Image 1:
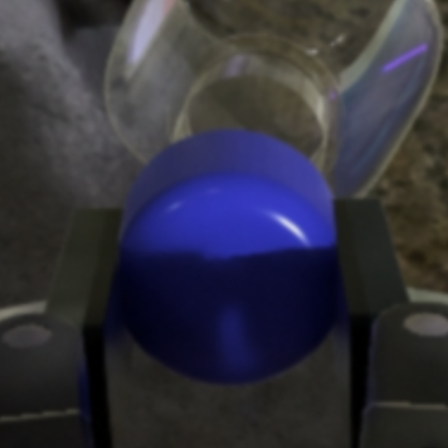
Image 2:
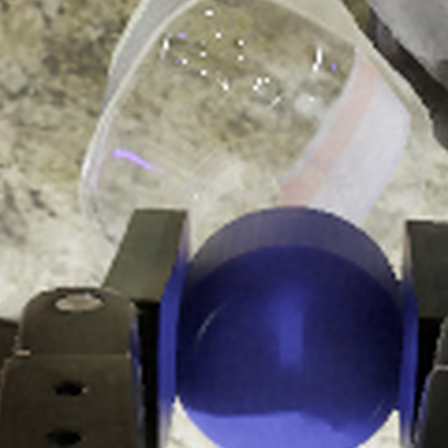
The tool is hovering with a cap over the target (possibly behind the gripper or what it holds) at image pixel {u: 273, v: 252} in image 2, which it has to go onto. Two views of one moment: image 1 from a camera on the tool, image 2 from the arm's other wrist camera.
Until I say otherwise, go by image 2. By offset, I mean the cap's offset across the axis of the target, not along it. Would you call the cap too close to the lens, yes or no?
Yes
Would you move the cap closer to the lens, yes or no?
No
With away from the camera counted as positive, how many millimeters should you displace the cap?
2 mm
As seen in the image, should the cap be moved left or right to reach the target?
Left
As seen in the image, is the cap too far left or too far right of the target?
Too far right
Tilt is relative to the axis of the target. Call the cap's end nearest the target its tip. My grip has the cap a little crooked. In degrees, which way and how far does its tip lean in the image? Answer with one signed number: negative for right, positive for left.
-4.5°
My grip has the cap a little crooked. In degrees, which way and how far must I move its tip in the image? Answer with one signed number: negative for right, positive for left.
4.5°
